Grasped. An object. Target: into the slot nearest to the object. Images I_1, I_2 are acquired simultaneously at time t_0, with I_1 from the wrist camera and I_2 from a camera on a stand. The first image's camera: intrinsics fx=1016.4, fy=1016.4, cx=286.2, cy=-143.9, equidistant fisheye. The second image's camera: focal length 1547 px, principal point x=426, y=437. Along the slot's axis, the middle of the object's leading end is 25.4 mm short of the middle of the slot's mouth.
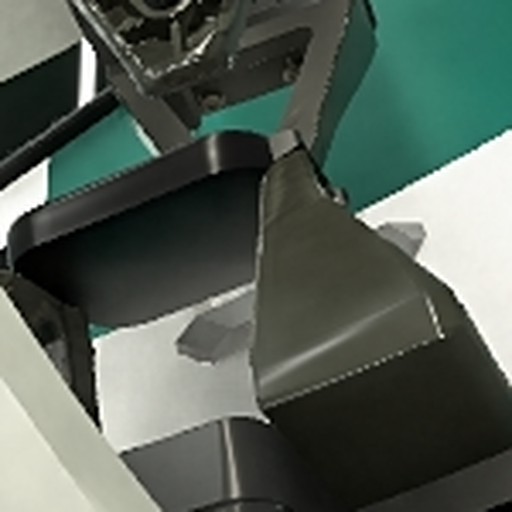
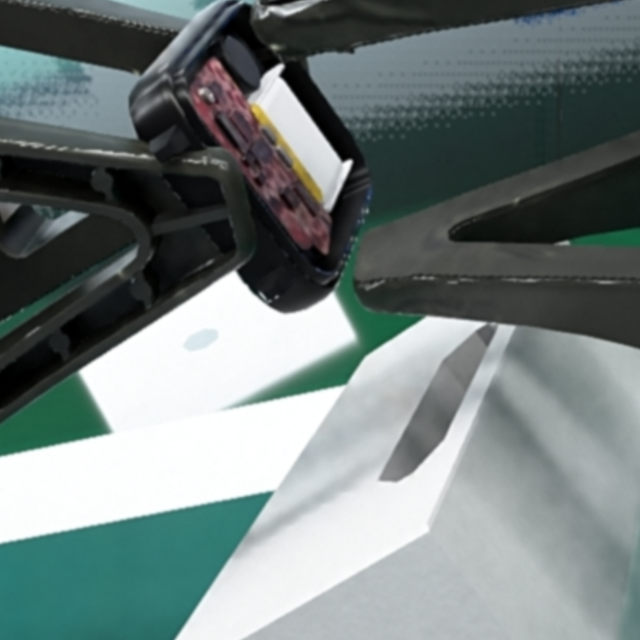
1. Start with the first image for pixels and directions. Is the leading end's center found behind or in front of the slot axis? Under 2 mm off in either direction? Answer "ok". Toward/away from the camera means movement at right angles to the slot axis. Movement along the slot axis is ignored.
ok

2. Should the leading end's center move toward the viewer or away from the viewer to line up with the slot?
Toward

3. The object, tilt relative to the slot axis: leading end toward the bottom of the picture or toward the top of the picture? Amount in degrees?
Down, 8 deg

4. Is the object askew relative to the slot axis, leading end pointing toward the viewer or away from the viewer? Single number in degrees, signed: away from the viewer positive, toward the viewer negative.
3

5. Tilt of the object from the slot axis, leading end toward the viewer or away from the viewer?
Away

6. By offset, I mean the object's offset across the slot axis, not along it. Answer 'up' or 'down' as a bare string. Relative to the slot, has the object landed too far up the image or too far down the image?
down

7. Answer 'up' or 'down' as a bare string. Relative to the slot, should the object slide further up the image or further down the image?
up

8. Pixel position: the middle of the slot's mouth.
x=296, y=297

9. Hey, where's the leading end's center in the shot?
x=220, y=278

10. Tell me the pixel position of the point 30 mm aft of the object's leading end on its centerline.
x=138, y=213

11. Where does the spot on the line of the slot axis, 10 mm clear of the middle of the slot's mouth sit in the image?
x=271, y=286

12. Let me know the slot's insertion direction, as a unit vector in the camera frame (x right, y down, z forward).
[0.47, 0.54, 0.70]

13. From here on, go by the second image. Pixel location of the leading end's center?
x=337, y=256

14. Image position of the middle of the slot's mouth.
x=443, y=396

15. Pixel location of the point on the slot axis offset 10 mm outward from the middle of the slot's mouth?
x=402, y=342

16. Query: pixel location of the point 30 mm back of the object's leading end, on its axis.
x=211, y=84

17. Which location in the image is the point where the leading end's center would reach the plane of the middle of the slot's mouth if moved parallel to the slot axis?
x=439, y=394

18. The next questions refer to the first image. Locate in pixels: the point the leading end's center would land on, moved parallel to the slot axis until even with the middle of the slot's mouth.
x=288, y=306
